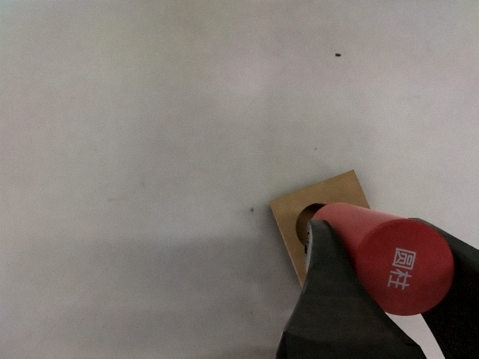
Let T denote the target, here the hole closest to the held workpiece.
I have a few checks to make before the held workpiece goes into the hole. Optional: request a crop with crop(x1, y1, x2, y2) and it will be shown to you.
crop(230, 169, 420, 359)
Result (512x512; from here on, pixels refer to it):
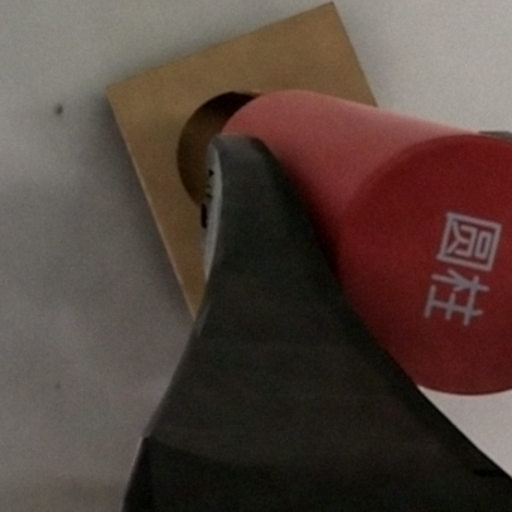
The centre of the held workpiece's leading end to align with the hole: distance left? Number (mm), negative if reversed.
2.9
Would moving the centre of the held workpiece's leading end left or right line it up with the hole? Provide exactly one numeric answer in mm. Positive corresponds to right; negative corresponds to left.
-2.9
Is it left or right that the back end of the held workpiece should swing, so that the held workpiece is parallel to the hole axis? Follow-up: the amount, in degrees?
Left, 4°
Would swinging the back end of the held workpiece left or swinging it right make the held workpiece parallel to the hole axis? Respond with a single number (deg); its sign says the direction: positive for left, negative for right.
4
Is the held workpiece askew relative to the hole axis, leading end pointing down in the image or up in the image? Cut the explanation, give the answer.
Up
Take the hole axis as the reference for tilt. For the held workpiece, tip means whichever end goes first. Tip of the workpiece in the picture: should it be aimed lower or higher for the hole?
lower
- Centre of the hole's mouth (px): (248, 158)
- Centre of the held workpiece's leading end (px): (292, 168)
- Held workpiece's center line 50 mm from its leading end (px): (415, 245)
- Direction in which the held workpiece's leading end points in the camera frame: [0.03, -0.02, 1.00]
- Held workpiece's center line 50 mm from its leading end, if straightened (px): (387, 196)
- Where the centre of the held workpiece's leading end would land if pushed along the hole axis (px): (262, 159)
